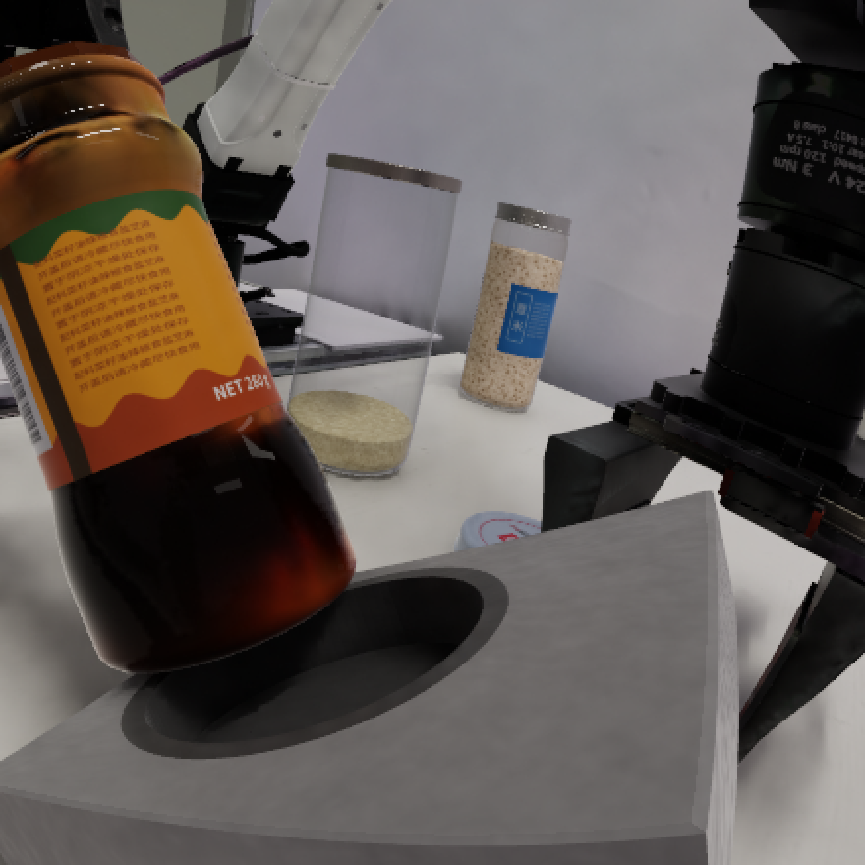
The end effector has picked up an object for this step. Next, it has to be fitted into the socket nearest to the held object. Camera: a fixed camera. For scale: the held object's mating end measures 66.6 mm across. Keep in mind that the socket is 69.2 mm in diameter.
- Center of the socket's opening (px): (310, 649)
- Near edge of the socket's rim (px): (345, 714)
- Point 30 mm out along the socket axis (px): (259, 507)
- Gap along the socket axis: 1.8 mm
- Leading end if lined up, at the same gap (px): (307, 641)
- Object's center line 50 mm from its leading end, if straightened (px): (159, 426)
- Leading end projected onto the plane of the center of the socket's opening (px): (235, 626)
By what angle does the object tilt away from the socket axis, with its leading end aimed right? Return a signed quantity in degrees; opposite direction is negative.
0
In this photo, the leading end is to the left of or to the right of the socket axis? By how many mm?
Left, 13.6 mm
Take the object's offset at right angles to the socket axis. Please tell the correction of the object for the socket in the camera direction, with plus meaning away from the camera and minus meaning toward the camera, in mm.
-36.4 mm
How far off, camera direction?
36.4 mm too far from the camera.
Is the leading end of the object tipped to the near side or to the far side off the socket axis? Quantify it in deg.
Near side, 1°
